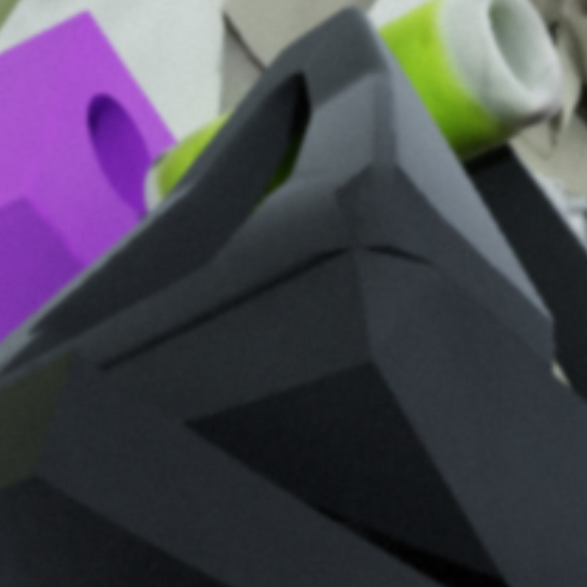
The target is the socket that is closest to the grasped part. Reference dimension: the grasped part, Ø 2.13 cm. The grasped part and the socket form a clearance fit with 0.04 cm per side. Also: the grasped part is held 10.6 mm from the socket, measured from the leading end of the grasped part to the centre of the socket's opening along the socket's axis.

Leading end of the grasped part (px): (190, 208)
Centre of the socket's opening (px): (123, 152)
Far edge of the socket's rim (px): (145, 144)
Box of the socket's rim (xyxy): [87, 93, 156, 212]
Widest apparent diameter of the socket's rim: 127 px
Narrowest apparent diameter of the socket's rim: 50 px
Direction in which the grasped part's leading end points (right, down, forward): [-0.73, 0.37, 0.58]
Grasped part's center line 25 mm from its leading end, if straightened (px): (327, 151)
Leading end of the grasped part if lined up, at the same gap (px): (174, 129)
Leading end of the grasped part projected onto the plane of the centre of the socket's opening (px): (135, 230)
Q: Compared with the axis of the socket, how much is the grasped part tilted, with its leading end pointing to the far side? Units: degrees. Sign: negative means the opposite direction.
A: 23
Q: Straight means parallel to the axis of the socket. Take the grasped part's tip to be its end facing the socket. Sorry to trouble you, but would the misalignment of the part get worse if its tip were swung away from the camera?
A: Yes
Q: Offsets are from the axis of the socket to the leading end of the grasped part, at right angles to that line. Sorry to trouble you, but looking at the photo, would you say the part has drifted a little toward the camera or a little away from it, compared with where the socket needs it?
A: toward
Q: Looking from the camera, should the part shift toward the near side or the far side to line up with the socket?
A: Far side
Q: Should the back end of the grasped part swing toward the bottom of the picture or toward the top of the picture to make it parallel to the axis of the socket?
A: Down
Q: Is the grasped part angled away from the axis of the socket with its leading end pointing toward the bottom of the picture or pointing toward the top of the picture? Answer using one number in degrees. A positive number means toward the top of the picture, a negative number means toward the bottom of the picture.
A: -4
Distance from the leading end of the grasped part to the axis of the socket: 15.2 mm
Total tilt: 23°
